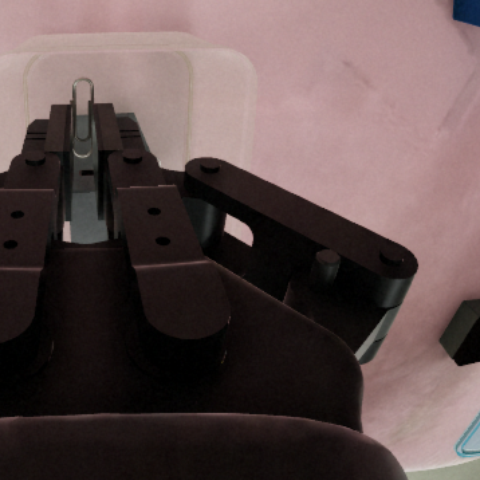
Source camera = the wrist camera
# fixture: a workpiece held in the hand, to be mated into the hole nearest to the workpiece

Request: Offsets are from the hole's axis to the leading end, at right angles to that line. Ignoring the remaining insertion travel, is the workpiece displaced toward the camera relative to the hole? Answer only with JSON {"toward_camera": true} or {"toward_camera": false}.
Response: {"toward_camera": true}

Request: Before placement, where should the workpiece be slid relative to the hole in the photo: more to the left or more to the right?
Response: It should be slid more to the right.
